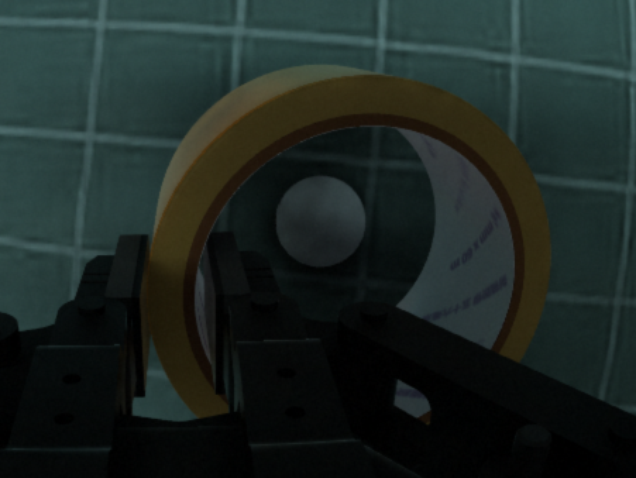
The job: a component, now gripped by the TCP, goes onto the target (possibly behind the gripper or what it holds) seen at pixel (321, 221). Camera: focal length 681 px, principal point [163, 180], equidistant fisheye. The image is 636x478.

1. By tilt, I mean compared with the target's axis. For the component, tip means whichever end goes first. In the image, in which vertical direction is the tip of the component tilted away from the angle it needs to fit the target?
Up
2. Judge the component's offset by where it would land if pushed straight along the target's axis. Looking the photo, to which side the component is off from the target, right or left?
Left
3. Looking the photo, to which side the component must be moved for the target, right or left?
Right
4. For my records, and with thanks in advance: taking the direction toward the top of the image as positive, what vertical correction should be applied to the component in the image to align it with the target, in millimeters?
+1.1 mm
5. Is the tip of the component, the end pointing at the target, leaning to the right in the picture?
No
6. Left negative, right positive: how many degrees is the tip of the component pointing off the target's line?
-8°
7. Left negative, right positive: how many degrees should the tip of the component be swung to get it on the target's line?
8°
